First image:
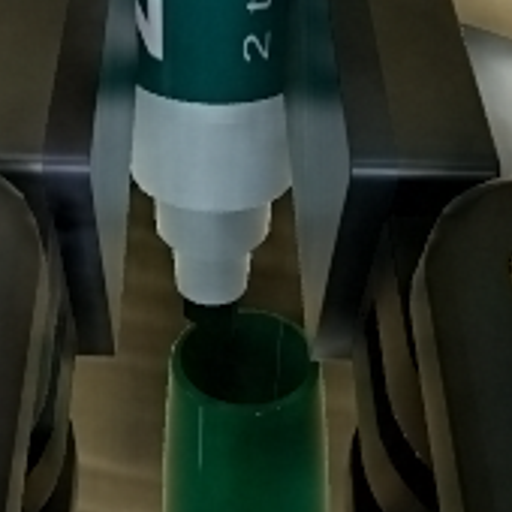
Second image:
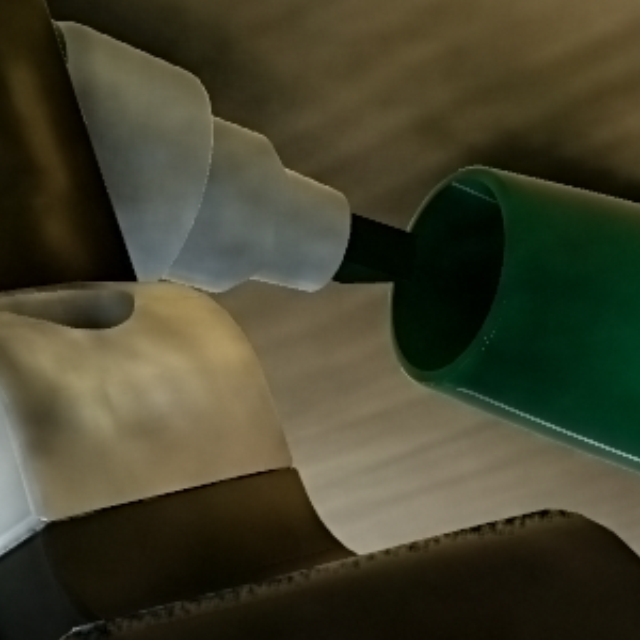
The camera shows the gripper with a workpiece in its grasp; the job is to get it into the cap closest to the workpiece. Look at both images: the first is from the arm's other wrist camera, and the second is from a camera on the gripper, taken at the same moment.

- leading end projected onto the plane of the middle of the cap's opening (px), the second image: x=425, y=269
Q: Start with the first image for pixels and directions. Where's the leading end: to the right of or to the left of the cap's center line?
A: left
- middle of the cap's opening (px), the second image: x=446, y=273
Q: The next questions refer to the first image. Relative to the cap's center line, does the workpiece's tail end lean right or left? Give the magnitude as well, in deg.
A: right, 1°
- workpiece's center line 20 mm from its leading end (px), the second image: x=152, y=179
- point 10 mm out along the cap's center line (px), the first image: x=245, y=274
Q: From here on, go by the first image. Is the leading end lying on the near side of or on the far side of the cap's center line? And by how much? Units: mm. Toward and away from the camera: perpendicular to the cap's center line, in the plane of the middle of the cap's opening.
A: far side, 1.4 mm
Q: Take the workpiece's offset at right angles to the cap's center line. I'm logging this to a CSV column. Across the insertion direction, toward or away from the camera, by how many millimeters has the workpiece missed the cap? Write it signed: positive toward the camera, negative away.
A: -1.4
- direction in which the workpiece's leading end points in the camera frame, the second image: [0.89, 0.33, 0.32]
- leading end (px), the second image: x=402, y=262
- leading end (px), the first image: x=220, y=331
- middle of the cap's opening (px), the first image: x=245, y=355
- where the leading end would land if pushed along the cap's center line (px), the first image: x=220, y=346
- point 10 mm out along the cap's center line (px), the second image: x=321, y=232
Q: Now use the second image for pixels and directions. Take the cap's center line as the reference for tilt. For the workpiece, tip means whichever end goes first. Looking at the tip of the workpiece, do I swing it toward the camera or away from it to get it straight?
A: Toward
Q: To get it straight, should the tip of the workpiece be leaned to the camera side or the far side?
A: Lean it 2° to the camera side.
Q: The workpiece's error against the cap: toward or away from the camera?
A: Away
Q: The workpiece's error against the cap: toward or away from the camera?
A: Away
